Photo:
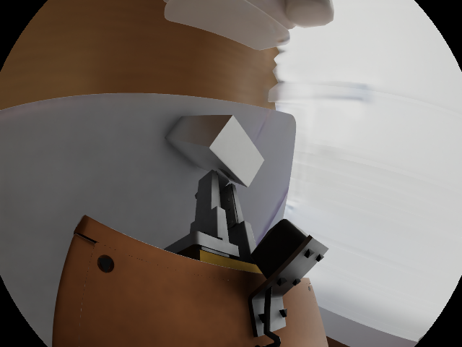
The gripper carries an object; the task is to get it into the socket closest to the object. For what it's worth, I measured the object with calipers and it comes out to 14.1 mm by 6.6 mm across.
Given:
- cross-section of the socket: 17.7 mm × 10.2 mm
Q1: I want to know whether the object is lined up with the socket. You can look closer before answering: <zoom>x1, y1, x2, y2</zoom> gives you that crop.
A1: <zoom>180, 100, 280, 200</zoom>
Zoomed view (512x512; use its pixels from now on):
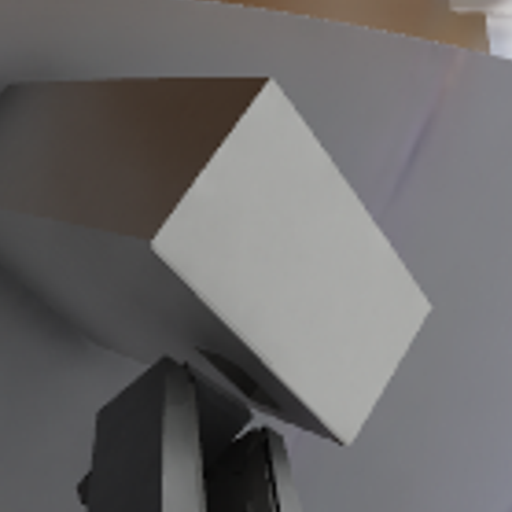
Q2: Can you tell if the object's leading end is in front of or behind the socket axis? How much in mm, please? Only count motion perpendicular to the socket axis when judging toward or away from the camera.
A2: Can't tell exactly from this view: somewhere between 9 mm in front and 3 mm behind. A closer look or another angle would help.
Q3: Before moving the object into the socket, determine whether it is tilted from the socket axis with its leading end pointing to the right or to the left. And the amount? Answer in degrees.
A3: 9° right
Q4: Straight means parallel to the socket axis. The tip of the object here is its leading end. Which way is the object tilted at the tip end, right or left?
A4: Right
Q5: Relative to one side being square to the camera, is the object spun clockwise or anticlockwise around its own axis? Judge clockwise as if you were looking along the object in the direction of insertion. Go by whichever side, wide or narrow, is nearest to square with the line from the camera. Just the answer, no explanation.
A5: clockwise
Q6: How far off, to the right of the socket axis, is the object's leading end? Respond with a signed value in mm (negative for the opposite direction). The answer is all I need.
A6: -2
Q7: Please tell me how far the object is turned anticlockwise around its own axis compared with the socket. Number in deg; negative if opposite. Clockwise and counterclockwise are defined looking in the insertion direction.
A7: 9
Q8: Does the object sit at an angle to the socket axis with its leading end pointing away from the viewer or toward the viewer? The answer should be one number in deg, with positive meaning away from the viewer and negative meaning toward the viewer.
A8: -21
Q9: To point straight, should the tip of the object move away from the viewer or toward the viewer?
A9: away
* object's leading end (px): [222, 392]
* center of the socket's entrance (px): [242, 381]
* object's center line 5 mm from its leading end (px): [201, 414]
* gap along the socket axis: 4 mm
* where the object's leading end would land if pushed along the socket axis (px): [234, 373]
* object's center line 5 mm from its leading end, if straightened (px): [205, 418]
